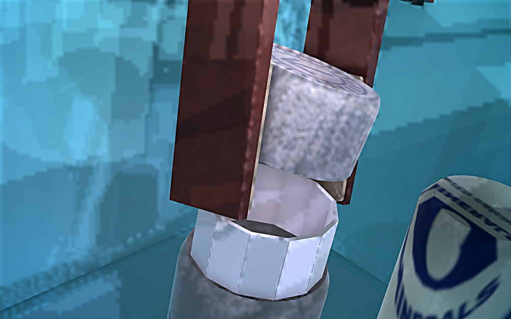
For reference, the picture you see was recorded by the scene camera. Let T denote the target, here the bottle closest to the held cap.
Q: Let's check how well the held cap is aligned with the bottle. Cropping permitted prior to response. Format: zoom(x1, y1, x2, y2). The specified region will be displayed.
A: zoom(80, 29, 370, 319)
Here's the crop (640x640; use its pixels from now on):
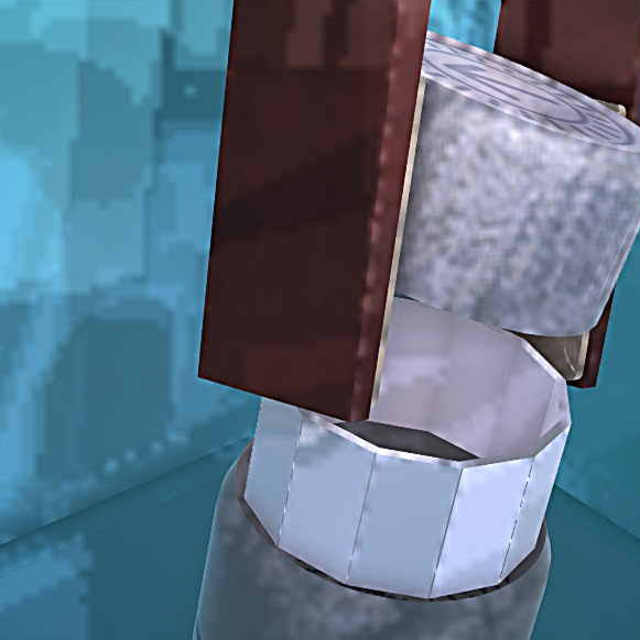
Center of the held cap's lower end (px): (431, 251)
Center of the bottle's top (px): (420, 374)
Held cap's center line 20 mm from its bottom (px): (490, 111)
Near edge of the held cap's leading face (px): (425, 304)
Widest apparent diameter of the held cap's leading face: 359 px
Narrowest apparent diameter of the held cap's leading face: 92 px
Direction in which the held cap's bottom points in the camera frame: [-0.37, 0.89, 0.28]
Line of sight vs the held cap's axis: 75.2°
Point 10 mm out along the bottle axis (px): (436, 309)
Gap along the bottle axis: 14 mm
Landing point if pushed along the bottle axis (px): (410, 344)
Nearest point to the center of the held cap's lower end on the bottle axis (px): (442, 280)
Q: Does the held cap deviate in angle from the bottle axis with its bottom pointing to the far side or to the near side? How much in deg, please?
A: Near side, 11.8°
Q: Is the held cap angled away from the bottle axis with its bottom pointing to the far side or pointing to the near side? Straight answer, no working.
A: Near side
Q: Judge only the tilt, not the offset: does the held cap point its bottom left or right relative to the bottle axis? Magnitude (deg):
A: Left, 9.4°
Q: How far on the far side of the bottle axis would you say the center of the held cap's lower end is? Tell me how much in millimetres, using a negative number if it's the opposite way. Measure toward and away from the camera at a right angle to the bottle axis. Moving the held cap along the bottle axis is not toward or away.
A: 7
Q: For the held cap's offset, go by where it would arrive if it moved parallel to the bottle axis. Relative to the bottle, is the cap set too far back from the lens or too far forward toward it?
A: Too far back from the lens, 7 mm.
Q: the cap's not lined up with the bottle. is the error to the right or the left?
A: to the left
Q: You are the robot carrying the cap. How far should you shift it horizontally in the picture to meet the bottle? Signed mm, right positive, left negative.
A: +2 mm
